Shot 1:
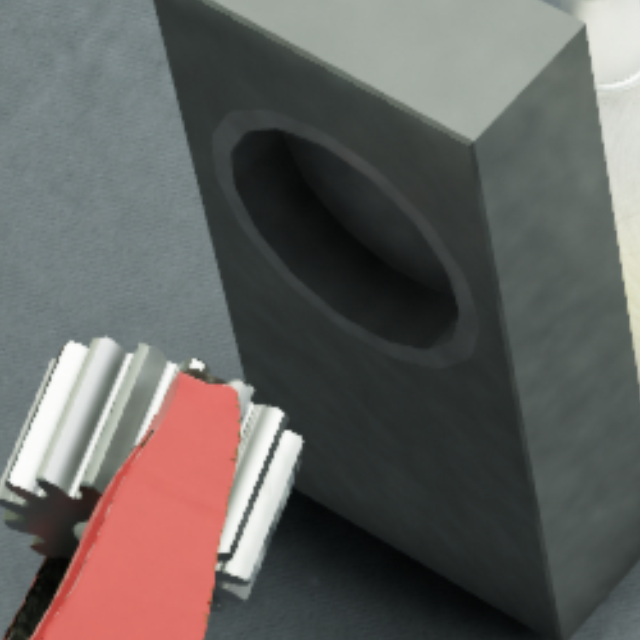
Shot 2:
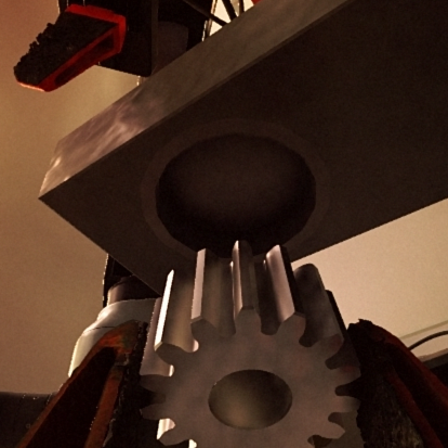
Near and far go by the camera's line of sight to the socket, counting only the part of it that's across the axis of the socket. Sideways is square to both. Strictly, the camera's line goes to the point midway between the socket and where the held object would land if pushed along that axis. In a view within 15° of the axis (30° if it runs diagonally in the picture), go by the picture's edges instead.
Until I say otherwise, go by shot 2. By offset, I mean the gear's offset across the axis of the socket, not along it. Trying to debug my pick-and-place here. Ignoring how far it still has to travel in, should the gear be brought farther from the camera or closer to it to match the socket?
Closer
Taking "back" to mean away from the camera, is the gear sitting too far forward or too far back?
too far back
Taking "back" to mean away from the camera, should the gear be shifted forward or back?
forward
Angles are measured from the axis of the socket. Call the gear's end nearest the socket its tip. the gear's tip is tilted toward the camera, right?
no
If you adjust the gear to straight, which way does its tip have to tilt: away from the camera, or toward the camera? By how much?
Toward the camera, 19.9 degrees
